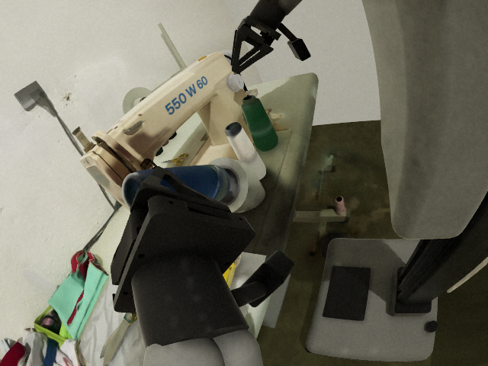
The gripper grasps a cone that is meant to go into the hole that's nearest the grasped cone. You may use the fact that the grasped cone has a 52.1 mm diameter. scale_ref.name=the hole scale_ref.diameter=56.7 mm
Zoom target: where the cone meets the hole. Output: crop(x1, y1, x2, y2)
crop(100, 100, 290, 290)
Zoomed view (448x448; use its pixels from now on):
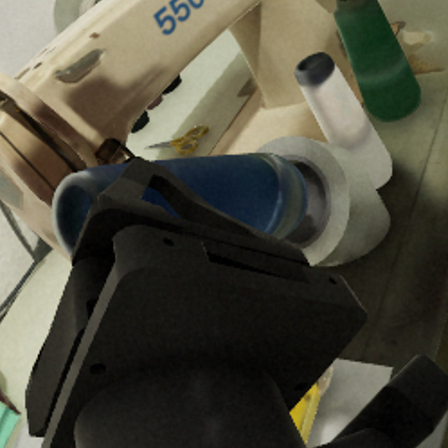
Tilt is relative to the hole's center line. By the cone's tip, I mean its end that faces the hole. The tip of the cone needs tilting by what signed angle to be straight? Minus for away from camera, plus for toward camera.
+3°
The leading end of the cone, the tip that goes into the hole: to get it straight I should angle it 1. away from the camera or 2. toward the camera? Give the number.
2
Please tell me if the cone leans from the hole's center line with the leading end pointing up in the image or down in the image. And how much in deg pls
Up, 4°
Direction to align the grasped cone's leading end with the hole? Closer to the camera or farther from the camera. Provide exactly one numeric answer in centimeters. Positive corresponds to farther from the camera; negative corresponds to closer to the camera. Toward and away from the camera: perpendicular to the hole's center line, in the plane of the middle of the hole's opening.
+0.7
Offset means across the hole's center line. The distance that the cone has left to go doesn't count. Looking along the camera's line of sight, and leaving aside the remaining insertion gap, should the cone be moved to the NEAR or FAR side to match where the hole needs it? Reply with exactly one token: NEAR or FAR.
FAR
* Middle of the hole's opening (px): (287, 202)
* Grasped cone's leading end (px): (273, 196)
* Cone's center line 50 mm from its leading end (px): (226, 201)
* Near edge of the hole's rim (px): (326, 204)
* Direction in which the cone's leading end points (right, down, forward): [0.37, -0.05, 0.93]
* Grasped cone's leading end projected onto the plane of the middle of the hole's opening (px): (296, 197)
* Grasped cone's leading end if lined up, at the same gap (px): (264, 202)
